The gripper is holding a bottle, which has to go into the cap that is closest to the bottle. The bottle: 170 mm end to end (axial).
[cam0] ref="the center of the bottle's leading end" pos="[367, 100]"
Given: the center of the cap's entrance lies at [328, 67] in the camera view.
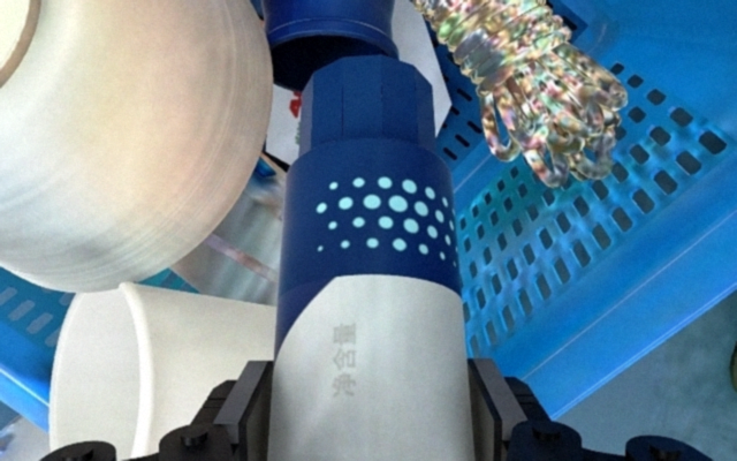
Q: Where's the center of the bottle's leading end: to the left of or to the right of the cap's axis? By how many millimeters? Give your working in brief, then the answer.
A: Leading end at [367, 100], cap at [328, 67]
Gap along the axis ≈ 15.4 mm
Pushed straight in, it lands at [367, 55]
Its miss has a component of 39.0 px to the right
Scale that way ≈ 3.04 px/mm
Offset = 39.0 / 3.04 = 12.8 mm
=> right, 12.8 mm
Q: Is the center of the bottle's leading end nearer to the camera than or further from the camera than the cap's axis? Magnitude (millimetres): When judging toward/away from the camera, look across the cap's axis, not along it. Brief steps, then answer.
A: Leading end at [367, 100], cap at [328, 67]
Gap along the axis ≈ 15.4 mm
Pushed straight in, it lands at [367, 55]
Its miss has a component of 12.4 px nearer to the camera
Scale that way ≈ 1.42 px/mm
Offset = 12.4 / 1.42 = 8.7 mm
=> nearer, 8.7 mm
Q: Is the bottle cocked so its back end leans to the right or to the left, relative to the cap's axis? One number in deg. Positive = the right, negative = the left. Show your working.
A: Leading end at [367, 100]
50 mm back along its center line: [369, 243]
If it were straight, that would be at [370, 256]
The difference has a component of 2.8 px to the left
At about 3.44 px/mm, that's 2.8 / 3.44 = 0.8 mm
Its back end leans asin(0.8 / 50) = 1° that way, so its leading end points to the right
=> -1
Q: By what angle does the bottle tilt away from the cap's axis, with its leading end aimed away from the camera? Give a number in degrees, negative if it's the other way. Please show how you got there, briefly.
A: If it were straight, the bottle would be seen about 67° from end-on
It's seen about 51° from end-on
Its back end leans 67 - 51 = 16° nearer to the camera, so its leading end points further from the camera
=> 16
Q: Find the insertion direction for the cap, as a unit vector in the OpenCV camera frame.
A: [-0.02, -0.98, 0.18]
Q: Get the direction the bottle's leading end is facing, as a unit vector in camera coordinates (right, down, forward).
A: [-0.01, -0.90, 0.44]
